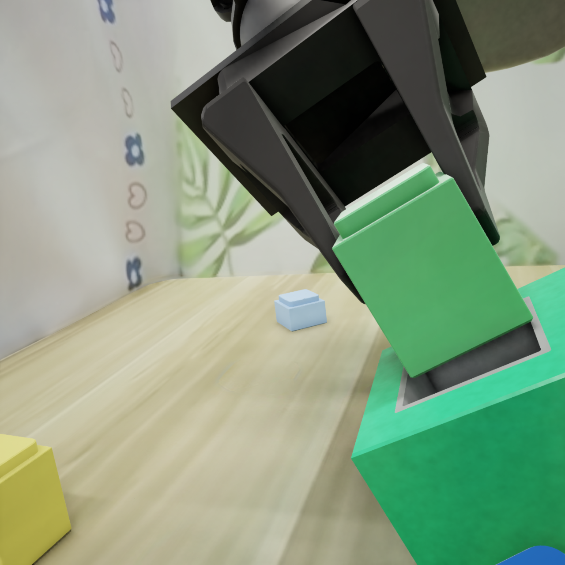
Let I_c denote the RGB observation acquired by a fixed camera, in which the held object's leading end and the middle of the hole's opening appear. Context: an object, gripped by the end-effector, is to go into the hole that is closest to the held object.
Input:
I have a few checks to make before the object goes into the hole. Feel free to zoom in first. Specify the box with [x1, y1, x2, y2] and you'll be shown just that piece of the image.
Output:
[215, 160, 565, 510]
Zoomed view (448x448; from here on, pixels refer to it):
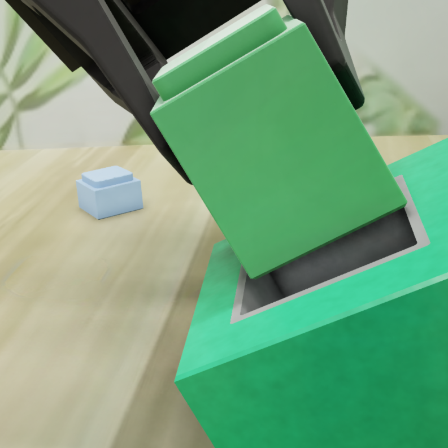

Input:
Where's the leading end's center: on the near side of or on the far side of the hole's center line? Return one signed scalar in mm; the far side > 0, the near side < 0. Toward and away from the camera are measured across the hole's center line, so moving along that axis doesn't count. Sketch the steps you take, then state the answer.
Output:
Leading end at [317, 218], hole at [321, 244]
Gap along the axis ≈ 1.5 mm
Pushed straight in, it lands at [321, 224]
Its miss has a component of 17.6 px to the far side
Scale that way ≈ 1.79 px/mm
Offset = 17.6 / 1.79 = 9.8 mm
So: 9.8

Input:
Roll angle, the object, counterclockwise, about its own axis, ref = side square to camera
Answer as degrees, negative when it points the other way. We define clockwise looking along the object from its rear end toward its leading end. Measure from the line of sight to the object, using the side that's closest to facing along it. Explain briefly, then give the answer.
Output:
Across its leading end, its midline runs from [249, 252] to [390, 182]
Square to the camera, that would run from [249, 254] to [389, 181]
So it's rolled about 3° clockwise
So: -3

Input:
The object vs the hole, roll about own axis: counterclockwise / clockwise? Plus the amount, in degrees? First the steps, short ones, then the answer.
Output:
Across its leading end, its midline runs from [249, 252] to [390, 182]
Matched to the hole, that would run from [249, 249] to [392, 184]
So it's rolled about 7° counterclockwise
So: counterclockwise, 7 degrees
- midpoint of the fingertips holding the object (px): [264, 130]
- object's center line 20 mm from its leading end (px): [269, 137]
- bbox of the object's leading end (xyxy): [247, 162, 410, 282]
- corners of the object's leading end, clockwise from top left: [247, 228], [374, 162], [410, 205], [252, 282]
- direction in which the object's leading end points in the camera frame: [0.53, 0.84, 0.10]
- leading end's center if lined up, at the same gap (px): [318, 237]
